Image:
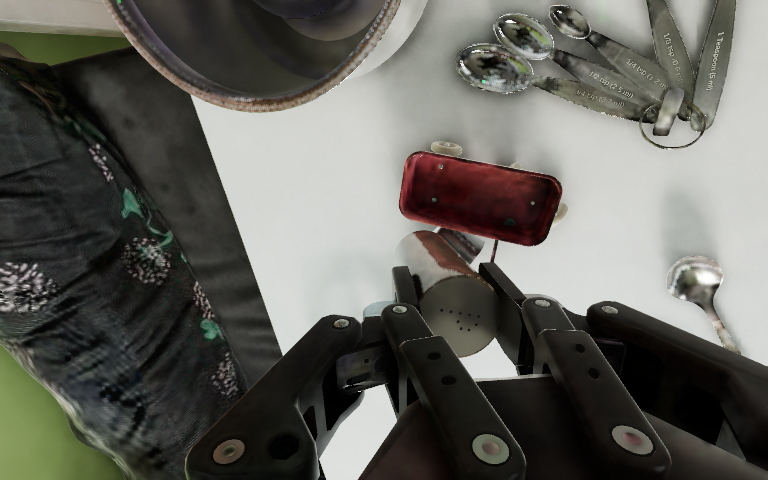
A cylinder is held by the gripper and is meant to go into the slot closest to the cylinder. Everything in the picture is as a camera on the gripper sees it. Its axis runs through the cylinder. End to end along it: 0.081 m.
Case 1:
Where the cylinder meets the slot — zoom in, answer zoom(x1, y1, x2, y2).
zoom(260, 50, 690, 480)
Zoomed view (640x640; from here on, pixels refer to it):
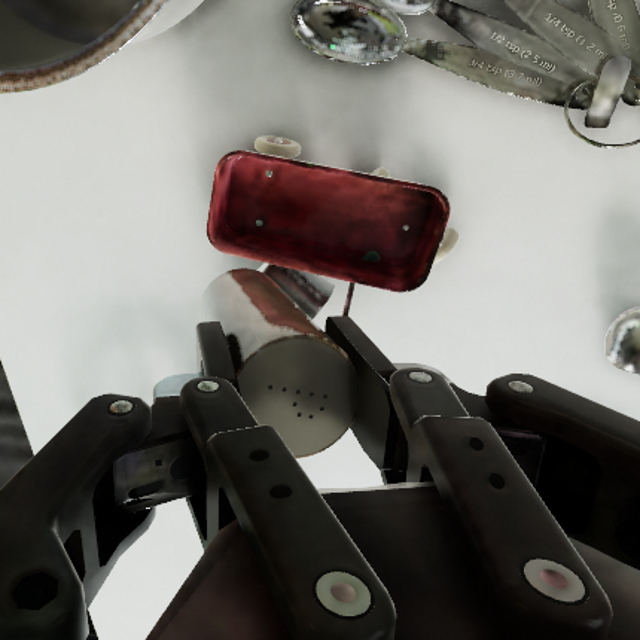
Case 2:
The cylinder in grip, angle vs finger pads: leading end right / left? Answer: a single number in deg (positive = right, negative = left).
-1
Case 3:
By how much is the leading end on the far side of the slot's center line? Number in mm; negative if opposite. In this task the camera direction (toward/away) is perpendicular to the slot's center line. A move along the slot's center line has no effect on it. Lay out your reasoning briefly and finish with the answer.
Leading end at (241, 310), slot at (320, 223)
Gap along the axis ≈ 49.5 mm
Pushed straight in, it lands at (261, 261)
Its miss has a component of 53.1 px to the far side
Scale that way ≈ 2.11 px/mm
Offset = 53.1 / 2.11 = 25.2 mm
So: +25.2
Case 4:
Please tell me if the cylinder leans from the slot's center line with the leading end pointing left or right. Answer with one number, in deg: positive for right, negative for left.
-16
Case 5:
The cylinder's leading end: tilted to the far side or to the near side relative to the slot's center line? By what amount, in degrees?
Far side, 16°
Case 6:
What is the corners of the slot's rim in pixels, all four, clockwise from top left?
(222, 152), (451, 196), (417, 293), (207, 246)
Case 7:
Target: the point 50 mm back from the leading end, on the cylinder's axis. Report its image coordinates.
(269, 355)
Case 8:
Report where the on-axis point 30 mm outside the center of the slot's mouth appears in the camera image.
(315, 247)
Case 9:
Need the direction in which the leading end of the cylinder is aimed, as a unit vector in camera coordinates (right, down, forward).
[-0.07, -0.22, 0.97]
